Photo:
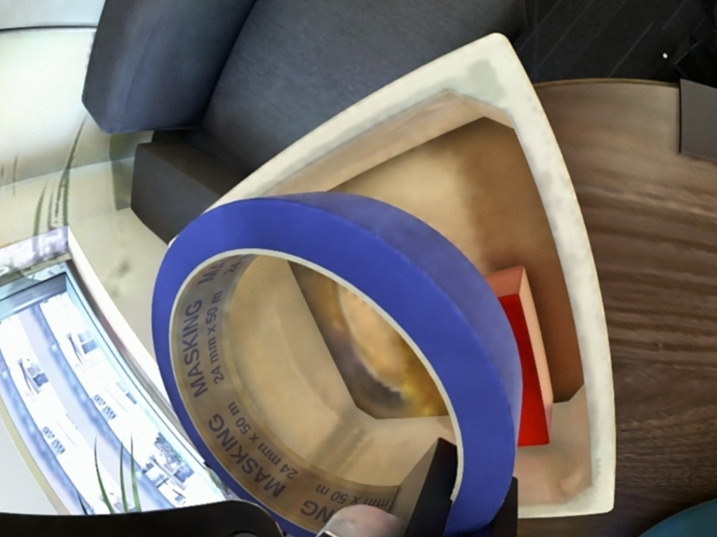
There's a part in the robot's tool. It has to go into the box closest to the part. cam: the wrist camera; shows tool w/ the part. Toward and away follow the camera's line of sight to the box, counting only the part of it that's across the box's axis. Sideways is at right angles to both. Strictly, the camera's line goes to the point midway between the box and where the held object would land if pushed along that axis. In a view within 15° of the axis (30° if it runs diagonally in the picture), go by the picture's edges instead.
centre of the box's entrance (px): x=361, y=375
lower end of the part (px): x=333, y=380
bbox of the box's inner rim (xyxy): [178, 68, 594, 502]
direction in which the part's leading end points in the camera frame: [0.44, -0.30, 0.85]
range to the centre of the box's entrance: 10.2 cm
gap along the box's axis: 9.1 mm
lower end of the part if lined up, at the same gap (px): x=345, y=393
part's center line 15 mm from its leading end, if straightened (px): x=300, y=413
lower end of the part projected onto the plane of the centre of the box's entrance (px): x=349, y=363
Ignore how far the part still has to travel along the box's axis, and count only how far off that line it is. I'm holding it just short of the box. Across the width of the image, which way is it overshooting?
To the left.
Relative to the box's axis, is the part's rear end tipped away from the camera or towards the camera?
towards
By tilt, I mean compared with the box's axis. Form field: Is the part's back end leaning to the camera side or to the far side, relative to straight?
The back end leans 6° to the camera side.
